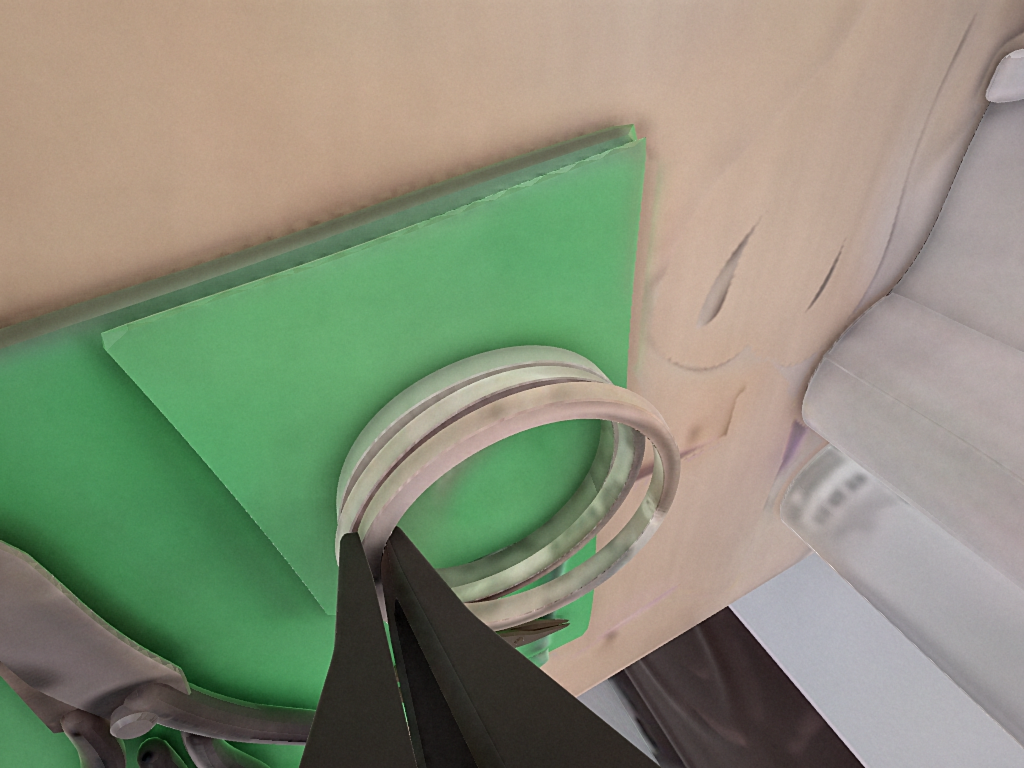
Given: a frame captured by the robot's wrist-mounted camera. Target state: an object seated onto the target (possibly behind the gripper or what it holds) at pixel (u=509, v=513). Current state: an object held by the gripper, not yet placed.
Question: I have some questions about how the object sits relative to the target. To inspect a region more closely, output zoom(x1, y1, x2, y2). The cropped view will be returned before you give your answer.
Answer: zoom(110, 158, 720, 768)
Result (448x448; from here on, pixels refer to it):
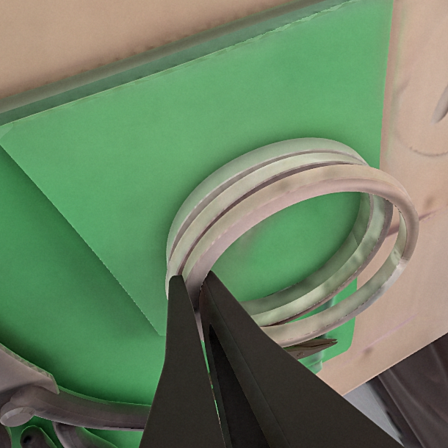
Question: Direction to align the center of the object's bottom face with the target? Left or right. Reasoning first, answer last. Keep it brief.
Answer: Leading end at (306, 263), target at (293, 260)
Gap along the axis ≈ 3.6 mm
Pushed straight on, it lands at (301, 256)
Its miss has a component of 9.6 px right
Scale that way ≈ 2.82 px/mm
Offset = 9.6 / 2.82 = 3.4 mm
Answer: left
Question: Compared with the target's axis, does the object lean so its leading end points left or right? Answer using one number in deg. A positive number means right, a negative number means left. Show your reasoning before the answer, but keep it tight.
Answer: Leading end at (306, 263)
10 mm back along its center line: (318, 286)
If it were straight, that would be at (320, 285)
The difference has a component of 2.5 px left
At about 3.01 px/mm, that's 2.5 / 3.01 = 0.8 mm
Its back end leans asin(0.8 / 10) = 5° that way, so its leading end points right
Answer: 5
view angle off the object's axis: 57 deg
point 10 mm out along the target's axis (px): (306, 282)
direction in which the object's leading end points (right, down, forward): [-0.37, -0.60, 0.70]
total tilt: 5 deg
